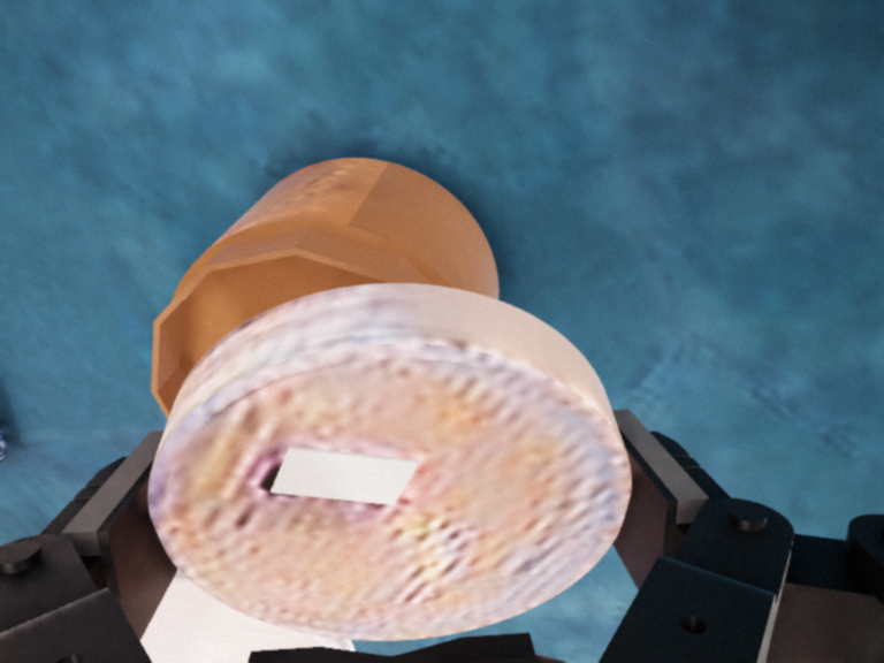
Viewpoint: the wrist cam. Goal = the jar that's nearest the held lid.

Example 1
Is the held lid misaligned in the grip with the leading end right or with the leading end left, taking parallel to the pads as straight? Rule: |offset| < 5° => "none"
none

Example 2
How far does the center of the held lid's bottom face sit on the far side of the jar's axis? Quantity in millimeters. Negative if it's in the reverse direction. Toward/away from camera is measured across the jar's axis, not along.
-10.2

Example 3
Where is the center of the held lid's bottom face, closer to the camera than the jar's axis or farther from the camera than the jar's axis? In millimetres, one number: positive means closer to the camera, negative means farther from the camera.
10.2

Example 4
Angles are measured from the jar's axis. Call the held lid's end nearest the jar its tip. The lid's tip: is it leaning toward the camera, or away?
toward

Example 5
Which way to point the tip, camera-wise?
Away from the camera.
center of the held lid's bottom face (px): (396, 461)
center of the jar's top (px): (313, 405)
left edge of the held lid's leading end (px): (170, 422)
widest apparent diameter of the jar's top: 341 px
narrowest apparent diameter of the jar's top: 257 px
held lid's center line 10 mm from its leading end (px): (397, 503)
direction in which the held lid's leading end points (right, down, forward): [-0.07, -0.61, 0.79]
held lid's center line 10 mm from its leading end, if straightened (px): (386, 499)
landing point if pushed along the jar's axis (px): (411, 402)
